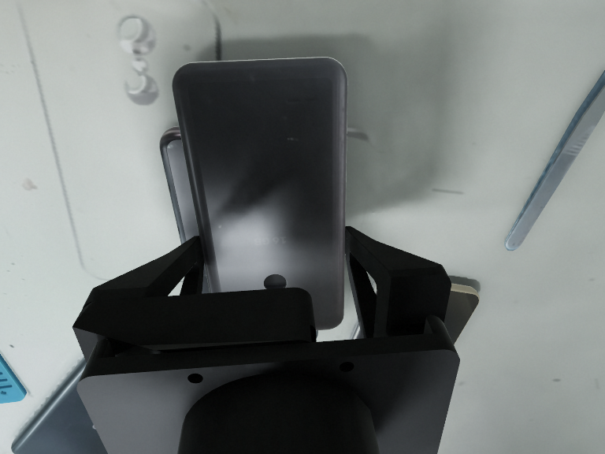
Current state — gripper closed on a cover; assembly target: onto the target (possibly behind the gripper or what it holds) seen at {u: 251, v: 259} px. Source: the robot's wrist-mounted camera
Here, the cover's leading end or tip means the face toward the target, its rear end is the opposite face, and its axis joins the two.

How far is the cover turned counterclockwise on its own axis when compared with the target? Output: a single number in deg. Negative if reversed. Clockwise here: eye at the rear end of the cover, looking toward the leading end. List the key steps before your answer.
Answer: Across its leading end, its midline runs from [197, 222] to [345, 213]
Matched to the target, that would run from [197, 222] to [345, 213]
So it's rolled about 0°
Answer: 0
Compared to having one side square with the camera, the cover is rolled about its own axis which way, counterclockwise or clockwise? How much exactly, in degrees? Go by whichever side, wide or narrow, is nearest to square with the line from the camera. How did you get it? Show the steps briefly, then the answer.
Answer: Across its leading end, its midline runs from [197, 222] to [345, 213]
Square to the camera, that would run from [196, 219] to [345, 217]
So it's rolled about 3° counterclockwise
Answer: 3° counterclockwise
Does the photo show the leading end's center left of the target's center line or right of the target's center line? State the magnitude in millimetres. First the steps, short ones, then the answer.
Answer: Leading end at [271, 218], target at [251, 259]
Gap along the axis ≈ 6.4 mm
Pushed straight on, it lands at [271, 211]
Its miss has a component of 20.1 px right
Scale that way ≈ 1.96 px/mm
Offset = 20.1 / 1.96 = 10.3 mm
Answer: 10.3 mm right
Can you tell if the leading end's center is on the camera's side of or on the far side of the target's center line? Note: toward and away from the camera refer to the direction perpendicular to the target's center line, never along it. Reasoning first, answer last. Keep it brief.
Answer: Leading end at [271, 218], target at [251, 259]
Gap along the axis ≈ 6.4 mm
Pushed straight on, it lands at [271, 211]
Its miss has a component of 47.7 px towards the camera
Scale that way ≈ 1.6 px/mm
Offset = 47.7 / 1.6 = 29.8 mm
Answer: camera's side
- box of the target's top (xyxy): [155, 125, 317, 354]
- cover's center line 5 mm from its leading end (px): [271, 223]
